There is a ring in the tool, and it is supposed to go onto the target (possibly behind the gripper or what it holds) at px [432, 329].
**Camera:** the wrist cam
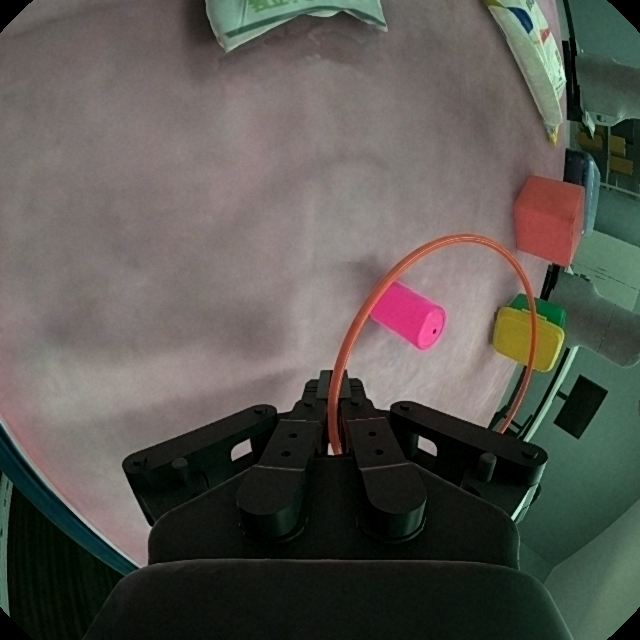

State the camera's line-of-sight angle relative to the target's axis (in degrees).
61.1°
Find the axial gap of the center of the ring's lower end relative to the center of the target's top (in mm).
33 mm
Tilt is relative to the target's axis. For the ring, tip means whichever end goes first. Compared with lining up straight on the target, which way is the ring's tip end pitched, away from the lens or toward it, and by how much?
Away from the lens, 18.4°
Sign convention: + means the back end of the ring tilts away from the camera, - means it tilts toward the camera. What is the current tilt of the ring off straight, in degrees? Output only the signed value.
-18.4
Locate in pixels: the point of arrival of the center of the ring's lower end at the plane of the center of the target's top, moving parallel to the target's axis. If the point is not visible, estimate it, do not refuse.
(414, 351)
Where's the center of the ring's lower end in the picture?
(459, 380)
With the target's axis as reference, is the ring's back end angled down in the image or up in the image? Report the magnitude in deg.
Up, 5.4°
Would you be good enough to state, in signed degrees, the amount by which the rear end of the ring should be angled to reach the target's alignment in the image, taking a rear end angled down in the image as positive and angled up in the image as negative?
+5.4°
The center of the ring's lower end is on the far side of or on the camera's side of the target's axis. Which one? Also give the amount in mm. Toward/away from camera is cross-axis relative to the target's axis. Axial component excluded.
Camera's side, 5 mm
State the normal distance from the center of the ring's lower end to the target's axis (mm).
17 mm
